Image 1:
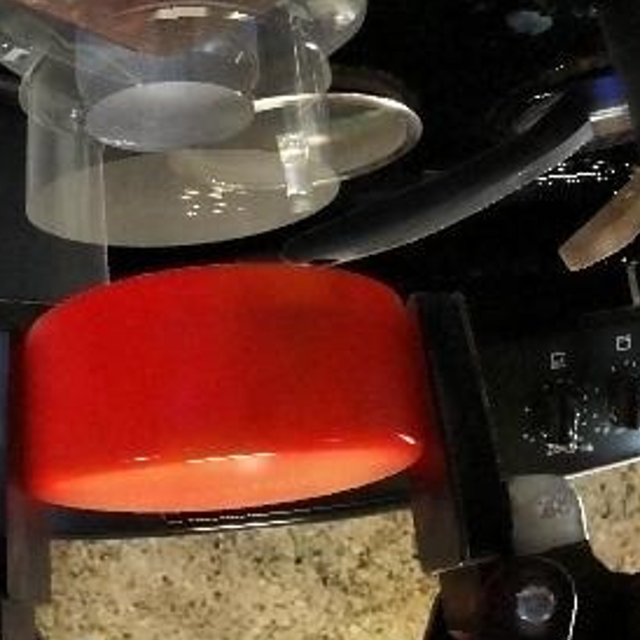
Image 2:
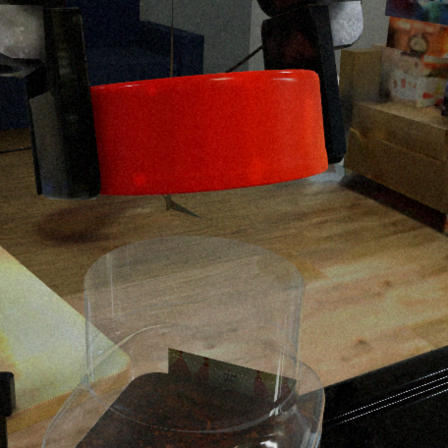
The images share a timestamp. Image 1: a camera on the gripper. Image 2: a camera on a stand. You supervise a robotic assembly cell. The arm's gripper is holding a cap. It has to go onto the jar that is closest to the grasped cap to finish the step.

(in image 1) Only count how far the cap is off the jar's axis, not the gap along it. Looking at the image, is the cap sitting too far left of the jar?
No
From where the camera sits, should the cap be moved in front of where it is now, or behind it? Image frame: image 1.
behind
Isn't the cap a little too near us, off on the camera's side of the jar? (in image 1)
Yes
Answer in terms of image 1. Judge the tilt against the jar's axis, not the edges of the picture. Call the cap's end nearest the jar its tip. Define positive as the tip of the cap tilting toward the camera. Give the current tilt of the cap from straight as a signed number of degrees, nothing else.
-14
